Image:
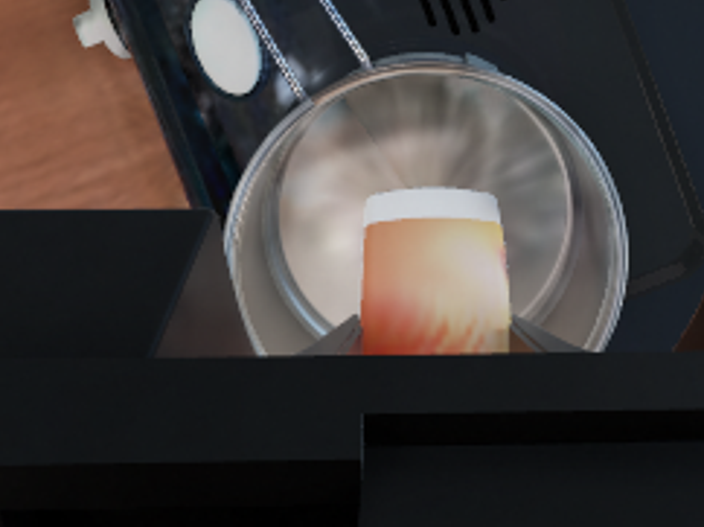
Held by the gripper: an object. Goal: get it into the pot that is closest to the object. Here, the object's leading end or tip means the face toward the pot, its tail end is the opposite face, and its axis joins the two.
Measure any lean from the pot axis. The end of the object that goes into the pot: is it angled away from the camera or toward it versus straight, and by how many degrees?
Away from the camera, 4°
